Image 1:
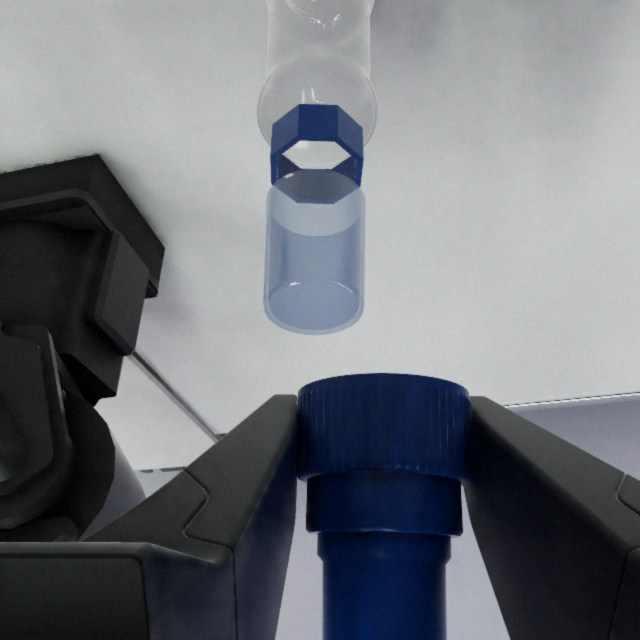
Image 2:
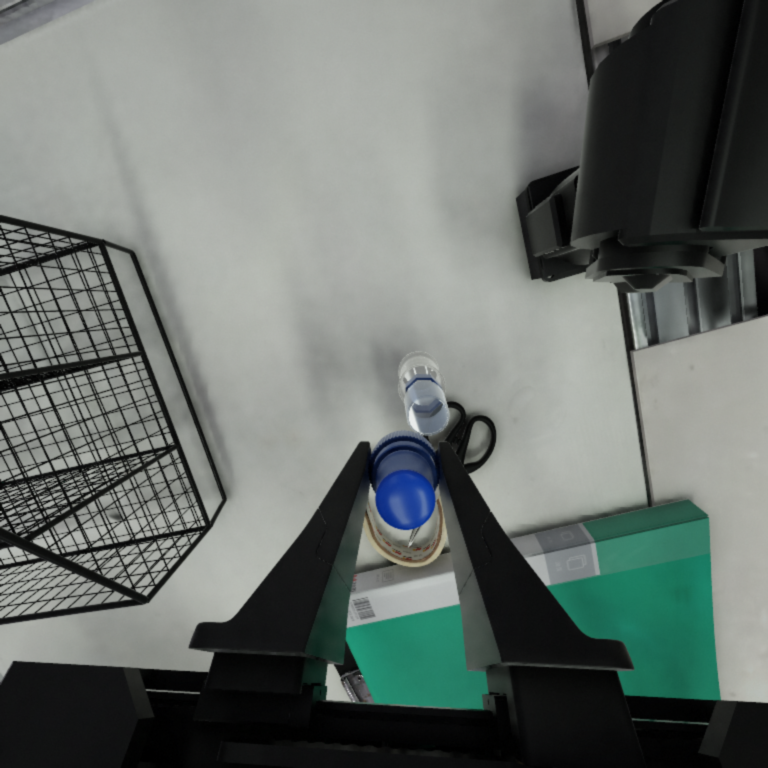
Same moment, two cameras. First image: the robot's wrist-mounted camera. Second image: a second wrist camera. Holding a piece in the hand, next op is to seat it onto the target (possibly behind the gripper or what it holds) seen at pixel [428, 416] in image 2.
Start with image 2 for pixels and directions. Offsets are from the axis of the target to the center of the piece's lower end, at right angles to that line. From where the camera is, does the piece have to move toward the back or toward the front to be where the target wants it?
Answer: front

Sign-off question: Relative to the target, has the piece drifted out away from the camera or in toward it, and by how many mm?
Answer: Out away from the camera, 11 mm

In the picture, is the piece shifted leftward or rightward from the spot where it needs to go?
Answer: It's shifted leftward.

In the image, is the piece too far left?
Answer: Yes

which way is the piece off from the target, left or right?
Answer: left

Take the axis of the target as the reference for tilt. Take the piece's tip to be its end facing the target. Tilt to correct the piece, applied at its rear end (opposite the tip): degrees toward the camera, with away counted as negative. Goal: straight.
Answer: -12.4°

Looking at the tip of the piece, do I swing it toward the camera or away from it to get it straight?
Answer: Toward

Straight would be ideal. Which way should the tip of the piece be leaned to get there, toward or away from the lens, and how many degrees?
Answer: Toward the lens, 12.4°

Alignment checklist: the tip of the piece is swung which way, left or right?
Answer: left

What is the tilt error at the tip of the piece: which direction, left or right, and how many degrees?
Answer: Left, 1.8°

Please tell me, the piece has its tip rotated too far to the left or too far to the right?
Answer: Too far to the left.
